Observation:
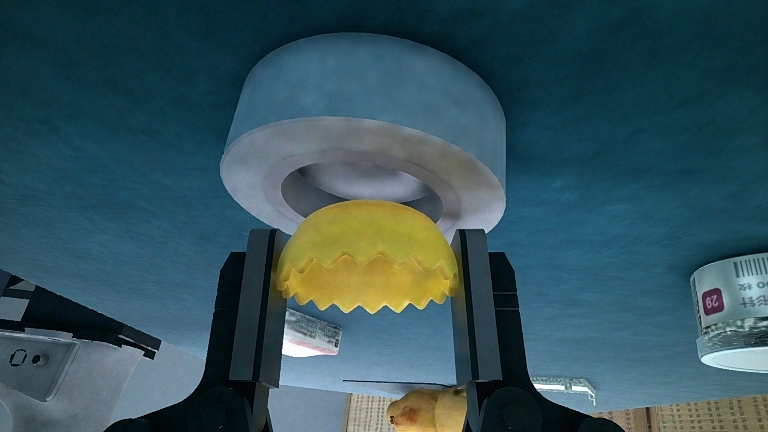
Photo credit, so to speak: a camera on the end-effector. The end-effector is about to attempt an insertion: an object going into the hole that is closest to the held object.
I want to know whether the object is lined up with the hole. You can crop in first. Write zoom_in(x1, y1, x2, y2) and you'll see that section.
zoom_in(180, 0, 550, 370)
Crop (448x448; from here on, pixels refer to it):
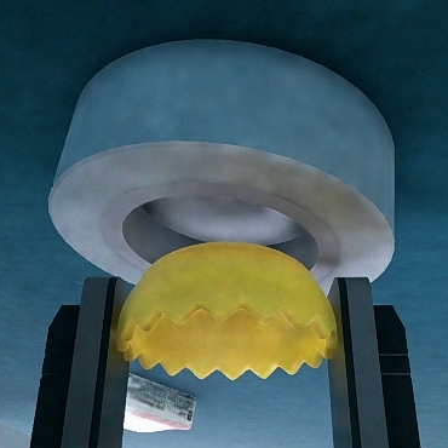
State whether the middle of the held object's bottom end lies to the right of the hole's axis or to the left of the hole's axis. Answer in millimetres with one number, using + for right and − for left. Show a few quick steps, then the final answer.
Leading end at [228, 267], hole at [220, 247]
Gap along the axis ≈ 5.9 mm
Pushed straight in, it lands at [231, 244]
Its miss has a component of 10.8 px right
Scale that way ≈ 4.26 px/mm
Offset = 10.8 / 4.26 = 2.5 mm
So: 2.5
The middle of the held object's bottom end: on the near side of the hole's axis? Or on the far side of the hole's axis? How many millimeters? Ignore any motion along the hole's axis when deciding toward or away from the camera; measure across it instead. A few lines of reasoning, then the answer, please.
Leading end at [228, 267], hole at [220, 247]
Gap along the axis ≈ 5.9 mm
Pushed straight in, it lands at [231, 244]
Its miss has a component of 5.3 px to the near side
Scale that way ≈ 1.88 px/mm
Offset = 5.3 / 1.88 = 2.8 mm
So: near side, 2.8 mm
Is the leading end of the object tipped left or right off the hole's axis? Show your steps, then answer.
Leading end at [228, 267]
20 mm back along its center line: [227, 352]
If it were straight, that would be at [217, 351]
The difference has a component of 10.7 px right
At about 4.68 px/mm, that's 10.7 / 4.68 = 2.3 mm
Its back end leans asin(2.3 / 20) = 7° that way, so its leading end points left
So: left
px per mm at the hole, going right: 4.2
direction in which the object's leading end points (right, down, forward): [0.00, -0.91, 0.42]
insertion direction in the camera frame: [0.11, -0.90, 0.42]
